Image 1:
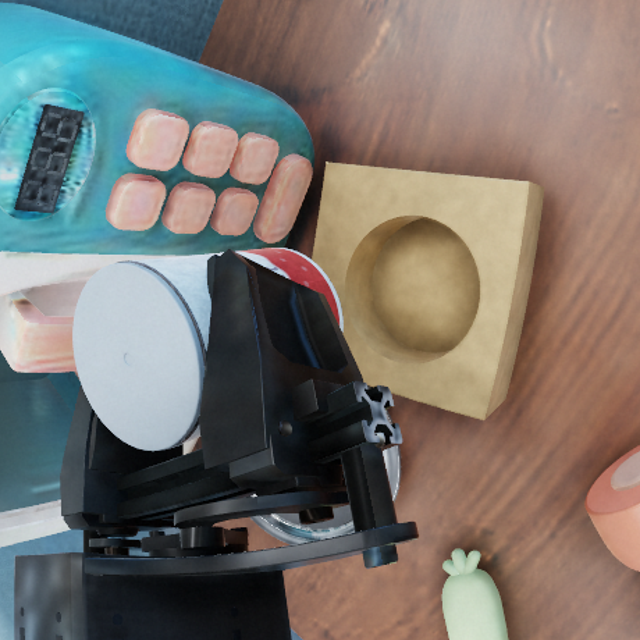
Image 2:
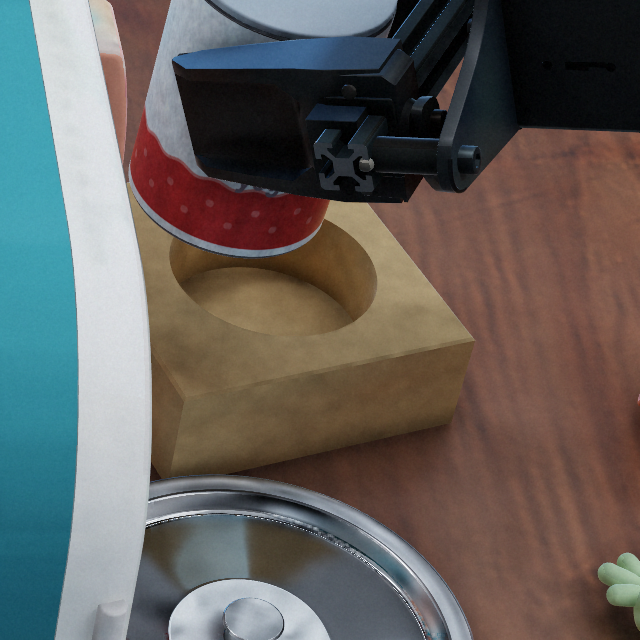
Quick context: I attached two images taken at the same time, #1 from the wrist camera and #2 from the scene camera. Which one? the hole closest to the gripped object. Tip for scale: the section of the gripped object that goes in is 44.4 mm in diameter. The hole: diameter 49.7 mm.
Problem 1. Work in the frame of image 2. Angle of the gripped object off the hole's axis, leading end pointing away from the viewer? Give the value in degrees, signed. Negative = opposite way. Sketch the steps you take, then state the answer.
If it were straight, the gripped object would be seen about 54° from end-on
It's seen about 52° from end-on
Its back end leans 54 - 52 = 2° toward the viewer, so its leading end points away from the viewer
Answer: +2

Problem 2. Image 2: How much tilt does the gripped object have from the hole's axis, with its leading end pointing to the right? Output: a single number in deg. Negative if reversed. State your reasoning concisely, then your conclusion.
Leading end at [226, 193]
30 mm back along its center line: [258, 85]
If it were straight, that would be at [248, 81]
The difference has a component of 11.2 px to the right
At about 4.73 px/mm, that's 11.2 / 4.73 = 2.4 mm
Its back end leans asin(2.4 / 30) = 5° that way, so its leading end points to the left
Answer: -5

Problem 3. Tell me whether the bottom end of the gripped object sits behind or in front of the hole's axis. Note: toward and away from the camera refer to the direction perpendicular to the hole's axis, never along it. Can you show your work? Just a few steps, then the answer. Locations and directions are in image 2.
Image 2: leading end at [226, 193], hole at [273, 267]
Image 1: leading end at [281, 318], hole at [408, 290]
Let g be the gap along the axis, d the offset away from image 2's camera, and s the offset to the right in image 2
s ≈ -14.0 mm
In image 2 it looks 13.5 mm out along the axis: 0.79 g + 0.61 d + 0.01 s = 13.5
In image 1 it looks 39.2 mm out along the axis: 0.42 g - 0.75 d - 0.51 s = 39.2
Solving: g = 35.1 mm, d = -23.1 mm
Answer: In front
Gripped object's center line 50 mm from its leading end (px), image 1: [159, 351]
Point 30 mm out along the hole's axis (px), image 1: [365, 299]
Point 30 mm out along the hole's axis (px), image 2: [296, 165]
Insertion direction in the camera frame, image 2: [-0.18, 0.76, 0.63]
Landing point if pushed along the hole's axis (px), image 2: [202, 315]
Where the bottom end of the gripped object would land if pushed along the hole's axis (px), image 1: [341, 307]
